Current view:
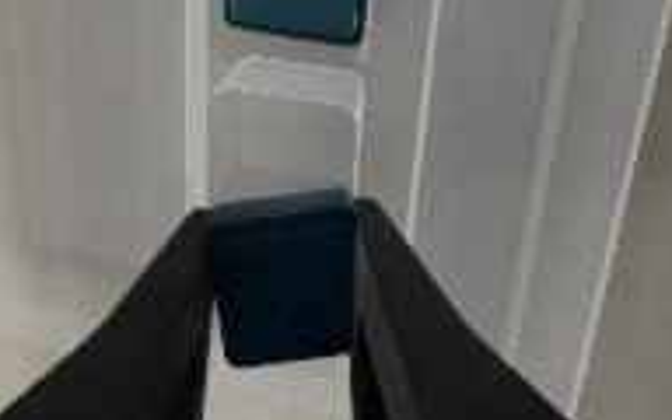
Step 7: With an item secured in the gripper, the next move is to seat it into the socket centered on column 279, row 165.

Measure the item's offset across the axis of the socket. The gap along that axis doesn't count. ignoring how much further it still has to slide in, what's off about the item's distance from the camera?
it's too far
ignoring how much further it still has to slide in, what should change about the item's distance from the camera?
make it closer
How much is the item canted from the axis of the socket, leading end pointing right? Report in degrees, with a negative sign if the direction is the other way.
-9
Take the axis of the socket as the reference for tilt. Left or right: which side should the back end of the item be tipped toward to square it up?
Left
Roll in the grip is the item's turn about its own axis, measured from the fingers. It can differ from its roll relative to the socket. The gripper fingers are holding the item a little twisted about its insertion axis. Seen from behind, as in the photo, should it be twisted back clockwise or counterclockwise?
Clockwise
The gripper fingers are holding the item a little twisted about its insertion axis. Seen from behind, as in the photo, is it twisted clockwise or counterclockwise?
Counterclockwise
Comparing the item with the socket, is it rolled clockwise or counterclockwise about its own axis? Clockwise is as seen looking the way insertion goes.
counterclockwise
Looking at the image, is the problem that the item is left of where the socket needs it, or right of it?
It's right of it.
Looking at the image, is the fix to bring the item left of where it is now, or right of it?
The fix is to bring it left.
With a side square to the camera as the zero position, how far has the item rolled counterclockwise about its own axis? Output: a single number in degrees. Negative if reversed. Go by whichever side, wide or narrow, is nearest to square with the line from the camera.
7
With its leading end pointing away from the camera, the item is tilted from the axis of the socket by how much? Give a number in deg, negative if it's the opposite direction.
17
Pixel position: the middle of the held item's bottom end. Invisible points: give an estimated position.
(290, 257)
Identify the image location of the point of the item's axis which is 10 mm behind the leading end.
(291, 296)
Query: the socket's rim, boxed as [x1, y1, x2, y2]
[207, 85, 361, 244]
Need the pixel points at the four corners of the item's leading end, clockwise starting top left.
(208, 199), (351, 179), (370, 313), (230, 332)
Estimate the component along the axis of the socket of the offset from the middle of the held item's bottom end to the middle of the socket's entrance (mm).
7.4 mm
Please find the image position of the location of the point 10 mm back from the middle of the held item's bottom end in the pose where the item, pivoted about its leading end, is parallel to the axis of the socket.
(272, 309)
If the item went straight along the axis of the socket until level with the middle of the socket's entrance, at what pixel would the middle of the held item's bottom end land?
(301, 223)
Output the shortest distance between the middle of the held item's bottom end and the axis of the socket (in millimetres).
10.2 mm
